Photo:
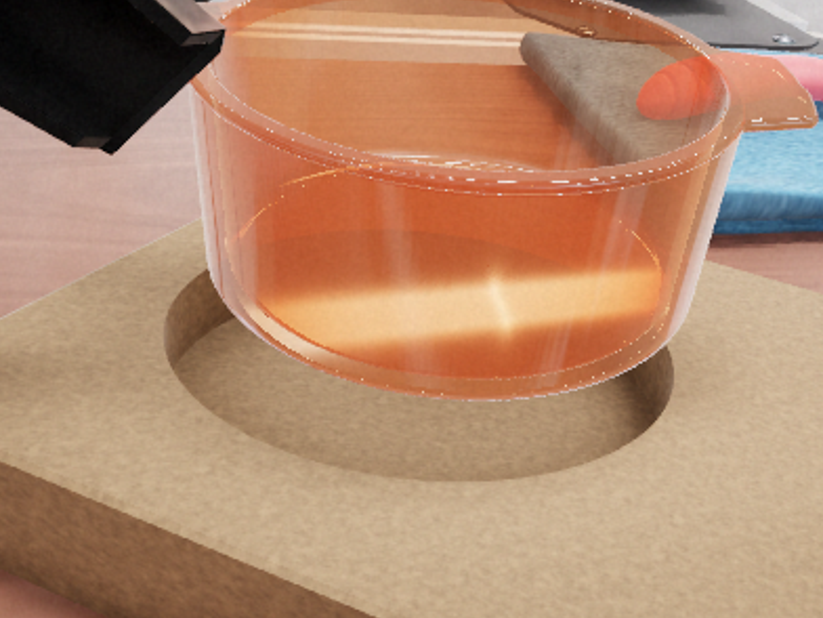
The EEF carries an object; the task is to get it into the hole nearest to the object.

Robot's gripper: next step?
Tilt the object's back end 4.7° away from the camera, pivoting on its bottom. Move the object 3.5 mm left and 3.9 mm towards the camera. Then slide it straight in.
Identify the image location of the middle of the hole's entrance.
[424, 334]
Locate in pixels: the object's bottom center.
[452, 267]
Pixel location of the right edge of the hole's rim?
[672, 361]
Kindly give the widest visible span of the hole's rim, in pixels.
512 px
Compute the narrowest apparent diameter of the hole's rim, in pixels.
246 px
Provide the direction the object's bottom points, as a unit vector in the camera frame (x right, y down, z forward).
[-0.11, 0.84, 0.53]
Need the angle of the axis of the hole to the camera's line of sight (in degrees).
61.6°
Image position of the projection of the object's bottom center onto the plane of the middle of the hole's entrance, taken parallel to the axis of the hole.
[446, 325]
